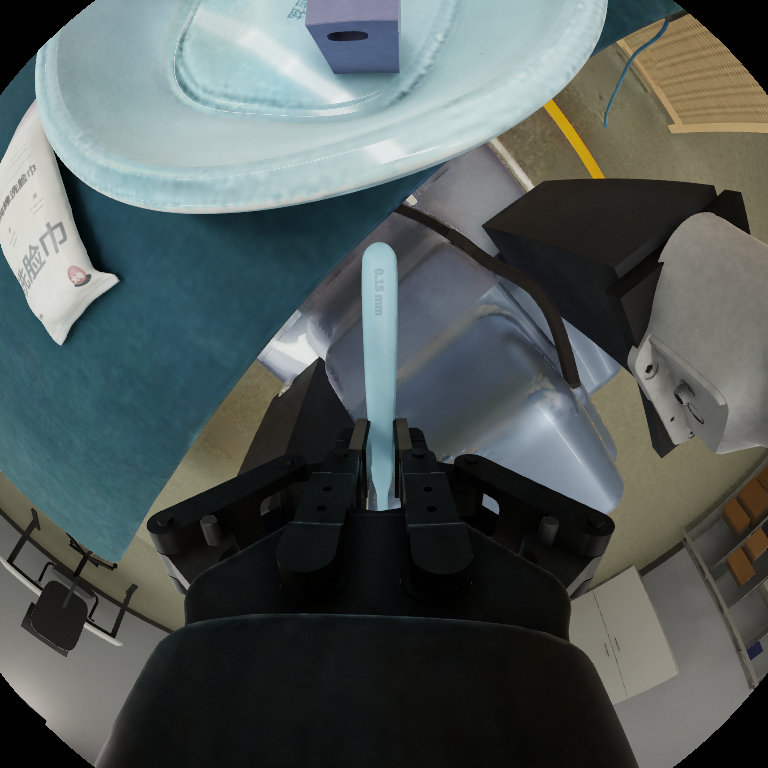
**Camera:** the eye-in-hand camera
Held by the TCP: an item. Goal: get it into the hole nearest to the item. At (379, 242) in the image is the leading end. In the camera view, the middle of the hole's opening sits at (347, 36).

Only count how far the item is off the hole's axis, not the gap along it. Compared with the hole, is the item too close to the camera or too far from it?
Too far
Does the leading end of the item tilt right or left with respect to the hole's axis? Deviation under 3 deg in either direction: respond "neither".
neither
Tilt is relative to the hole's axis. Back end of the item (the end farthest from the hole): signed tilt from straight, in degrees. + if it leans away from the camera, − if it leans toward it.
-14°
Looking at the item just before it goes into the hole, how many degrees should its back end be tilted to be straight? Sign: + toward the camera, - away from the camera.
-14°
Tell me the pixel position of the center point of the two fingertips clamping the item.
(381, 442)
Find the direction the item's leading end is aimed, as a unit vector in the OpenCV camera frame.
[0.02, -0.96, -0.28]
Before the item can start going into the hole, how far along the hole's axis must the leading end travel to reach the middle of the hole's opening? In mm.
94.7 mm
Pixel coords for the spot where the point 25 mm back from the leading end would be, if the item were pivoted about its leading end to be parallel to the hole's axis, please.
(378, 297)
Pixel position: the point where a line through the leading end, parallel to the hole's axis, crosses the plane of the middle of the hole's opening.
(386, 40)
